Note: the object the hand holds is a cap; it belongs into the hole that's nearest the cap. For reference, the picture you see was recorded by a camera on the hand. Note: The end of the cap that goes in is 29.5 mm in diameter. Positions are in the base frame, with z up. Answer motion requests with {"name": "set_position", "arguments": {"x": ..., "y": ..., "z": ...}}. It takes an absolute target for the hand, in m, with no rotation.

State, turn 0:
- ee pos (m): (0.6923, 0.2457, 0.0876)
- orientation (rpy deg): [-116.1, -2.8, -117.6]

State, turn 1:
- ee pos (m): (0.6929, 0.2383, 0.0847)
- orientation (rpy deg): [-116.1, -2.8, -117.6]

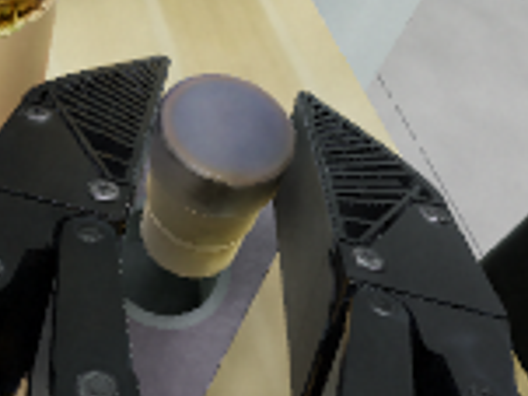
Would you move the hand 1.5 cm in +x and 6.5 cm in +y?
{"name": "set_position", "arguments": {"x": 0.7079, "y": 0.3033, "z": 0.0847}}
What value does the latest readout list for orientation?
[-116.1, -2.8, -117.6]
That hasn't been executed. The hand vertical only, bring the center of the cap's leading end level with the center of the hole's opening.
{"name": "set_position", "arguments": {"x": 0.6929, "y": 0.2383, "z": 0.0680}}
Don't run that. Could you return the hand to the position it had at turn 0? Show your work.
Now at (0.6929, 0.2383, 0.0847)
Move by (-0.0006, 0.0074, 0.0029)
x: 0.6929 - 0.0006 = 0.6923
y: 0.2383 + 0.0074 = 0.2457
z: 0.0847 + 0.0029 = 0.0876
Final answer: {"name": "set_position", "arguments": {"x": 0.6923, "y": 0.2457, "z": 0.0876}}
